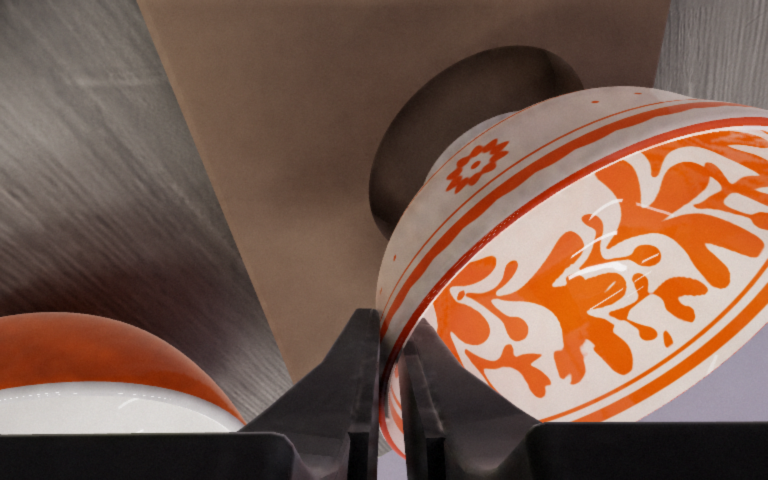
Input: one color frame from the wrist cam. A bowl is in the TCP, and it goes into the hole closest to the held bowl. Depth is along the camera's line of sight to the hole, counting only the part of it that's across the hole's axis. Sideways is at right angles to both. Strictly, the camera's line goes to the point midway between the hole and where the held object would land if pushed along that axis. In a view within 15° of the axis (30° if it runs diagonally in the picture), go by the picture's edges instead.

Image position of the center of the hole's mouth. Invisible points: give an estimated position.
(482, 164)
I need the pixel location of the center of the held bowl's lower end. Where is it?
(497, 184)
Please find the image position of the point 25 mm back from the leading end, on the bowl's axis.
(539, 239)
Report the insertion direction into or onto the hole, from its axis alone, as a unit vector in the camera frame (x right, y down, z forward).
[-0.39, -0.61, 0.69]
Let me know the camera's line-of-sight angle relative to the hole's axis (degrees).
46
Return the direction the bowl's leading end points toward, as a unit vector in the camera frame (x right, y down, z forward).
[-0.33, -0.65, 0.68]
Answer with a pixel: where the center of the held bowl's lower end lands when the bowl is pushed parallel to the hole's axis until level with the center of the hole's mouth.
(491, 177)
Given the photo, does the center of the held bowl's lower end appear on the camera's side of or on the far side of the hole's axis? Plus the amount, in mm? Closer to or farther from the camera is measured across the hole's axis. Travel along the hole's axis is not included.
7 mm to the far side
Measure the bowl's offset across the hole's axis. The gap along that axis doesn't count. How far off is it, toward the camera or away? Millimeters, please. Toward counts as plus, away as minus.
-7 mm
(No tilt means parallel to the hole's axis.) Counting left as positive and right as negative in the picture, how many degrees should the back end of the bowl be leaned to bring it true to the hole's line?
-4°
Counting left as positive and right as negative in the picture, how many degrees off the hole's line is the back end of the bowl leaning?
4°
